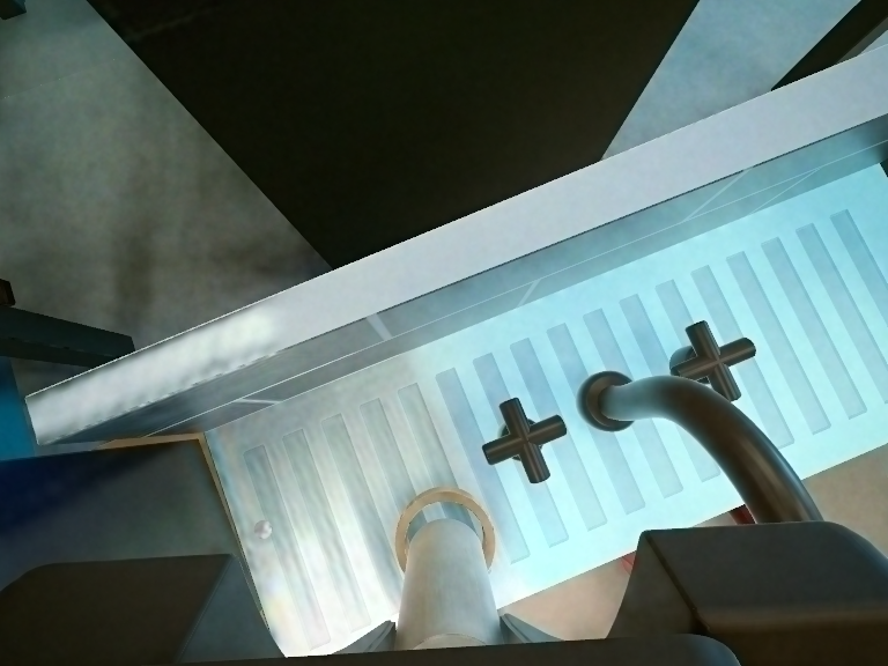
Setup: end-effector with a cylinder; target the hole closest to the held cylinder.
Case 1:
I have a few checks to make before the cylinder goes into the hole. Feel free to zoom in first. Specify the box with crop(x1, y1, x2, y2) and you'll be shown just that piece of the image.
crop(330, 456, 540, 666)
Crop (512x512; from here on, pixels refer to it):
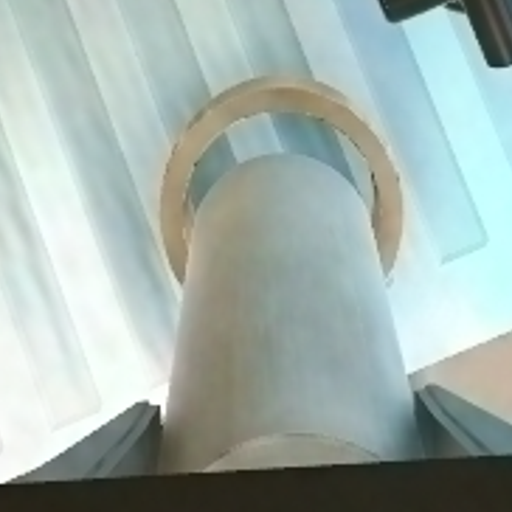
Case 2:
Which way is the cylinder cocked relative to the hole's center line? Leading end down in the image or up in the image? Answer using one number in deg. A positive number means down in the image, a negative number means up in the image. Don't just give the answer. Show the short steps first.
Leading end at (282, 244)
50 mm back along its center line: (288, 395)
If it were straight, that would be at (283, 351)
The difference has a component of 44.4 px down in the image
At about 8.7 px/mm, that's 44.4 / 8.7 = 5.1 mm
Its back end leans asin(5.1 / 50) = 6° that way, so its leading end points up in the image
Final answer: -6
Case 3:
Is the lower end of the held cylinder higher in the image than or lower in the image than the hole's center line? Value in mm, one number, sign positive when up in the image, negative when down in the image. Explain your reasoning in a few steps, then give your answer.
Leading end at (282, 244), hole at (281, 213)
Gap along the axis ≈ 5.2 mm
Pushed straight in, it lands at (282, 235)
Its miss has a component of 22.7 px down in the image
Scale that way ≈ 6.36 px/mm
Offset = 22.7 / 6.36 = 3.6 mm
Final answer: -3.6
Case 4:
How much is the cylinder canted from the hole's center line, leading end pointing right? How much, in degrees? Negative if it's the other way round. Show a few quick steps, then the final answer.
Leading end at (282, 244)
50 mm back along its center line: (288, 395)
If it were straight, that would be at (283, 351)
The difference has a component of 5.0 px right
At about 8.16 px/mm, that's 5.0 / 8.16 = 0.6 mm
Its back end leans asin(0.6 / 50) = 1° that way, so its leading end points left
Final answer: -1
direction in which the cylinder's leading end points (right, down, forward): [-0.01, 0.05, 1.00]
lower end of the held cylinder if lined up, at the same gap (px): (281, 220)
